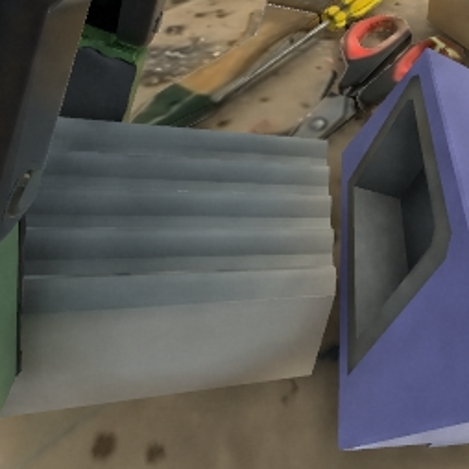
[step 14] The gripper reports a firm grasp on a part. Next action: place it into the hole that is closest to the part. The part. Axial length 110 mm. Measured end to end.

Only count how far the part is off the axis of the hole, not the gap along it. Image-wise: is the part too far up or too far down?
Too far down

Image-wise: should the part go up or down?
Up

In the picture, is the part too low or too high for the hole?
It's too low in the picture.

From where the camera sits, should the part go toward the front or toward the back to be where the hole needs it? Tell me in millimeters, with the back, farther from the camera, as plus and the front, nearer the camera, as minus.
-11.1 mm

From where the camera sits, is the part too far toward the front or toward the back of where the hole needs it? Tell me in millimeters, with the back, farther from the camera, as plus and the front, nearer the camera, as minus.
+11.1 mm

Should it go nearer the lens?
Yes

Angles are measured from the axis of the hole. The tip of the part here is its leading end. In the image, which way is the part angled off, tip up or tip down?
Tip up

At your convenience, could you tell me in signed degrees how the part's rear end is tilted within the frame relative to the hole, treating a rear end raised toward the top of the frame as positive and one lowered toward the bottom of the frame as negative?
-11.5°

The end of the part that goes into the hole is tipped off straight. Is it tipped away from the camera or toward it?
toward

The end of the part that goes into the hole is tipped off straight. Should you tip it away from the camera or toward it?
away
